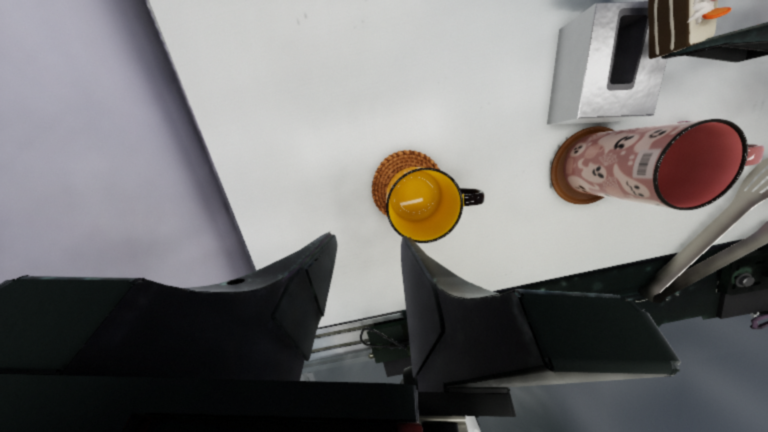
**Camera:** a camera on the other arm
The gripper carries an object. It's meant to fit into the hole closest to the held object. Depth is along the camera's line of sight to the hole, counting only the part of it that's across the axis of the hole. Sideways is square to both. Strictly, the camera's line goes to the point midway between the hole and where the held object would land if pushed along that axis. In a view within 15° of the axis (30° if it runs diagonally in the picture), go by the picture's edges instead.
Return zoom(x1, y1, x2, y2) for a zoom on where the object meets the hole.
zoom(590, 0, 740, 150)
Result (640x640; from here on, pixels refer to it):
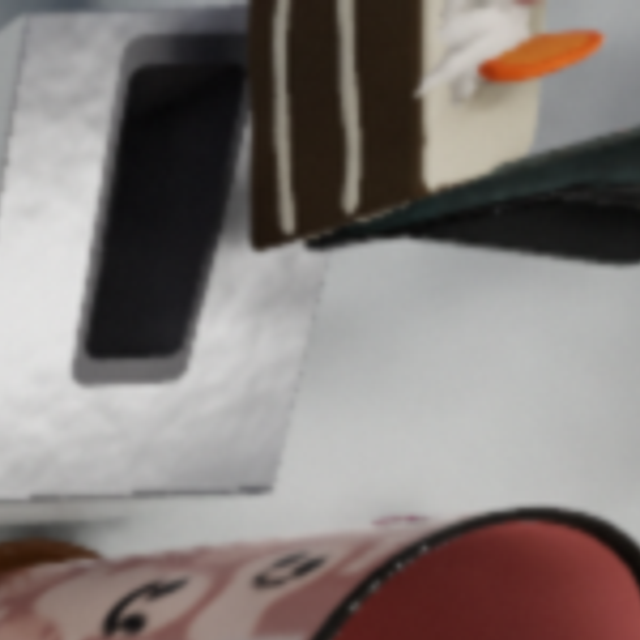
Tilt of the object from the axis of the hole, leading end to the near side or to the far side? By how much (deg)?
3 deg to the far side
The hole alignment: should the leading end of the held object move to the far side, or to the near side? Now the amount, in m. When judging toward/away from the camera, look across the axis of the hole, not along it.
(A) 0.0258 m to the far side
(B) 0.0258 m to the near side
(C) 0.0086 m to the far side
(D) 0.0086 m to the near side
D
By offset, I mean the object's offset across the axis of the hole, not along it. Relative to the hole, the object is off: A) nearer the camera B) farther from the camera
B
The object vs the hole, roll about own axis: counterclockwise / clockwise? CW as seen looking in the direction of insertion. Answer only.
counterclockwise
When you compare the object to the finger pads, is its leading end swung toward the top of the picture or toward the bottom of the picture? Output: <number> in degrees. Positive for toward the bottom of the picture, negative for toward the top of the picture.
1
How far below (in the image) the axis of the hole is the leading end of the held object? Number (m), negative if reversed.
-0.0132
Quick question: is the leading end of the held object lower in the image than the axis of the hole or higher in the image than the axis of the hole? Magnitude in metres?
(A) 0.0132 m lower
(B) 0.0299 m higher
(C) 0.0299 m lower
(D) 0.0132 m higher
D
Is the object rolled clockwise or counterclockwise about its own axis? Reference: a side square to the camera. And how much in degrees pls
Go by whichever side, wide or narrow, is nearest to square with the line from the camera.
8 deg clockwise
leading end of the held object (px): x=296, y=94
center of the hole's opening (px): x=161, y=215
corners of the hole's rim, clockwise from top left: x=131, y=65, x=249, y=61, x=187, y=356, x=76, y=360
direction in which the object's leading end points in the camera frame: [0.03, -0.27, 0.96]
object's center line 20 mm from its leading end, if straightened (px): x=404, y=41
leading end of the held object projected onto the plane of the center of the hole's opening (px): x=186, y=148
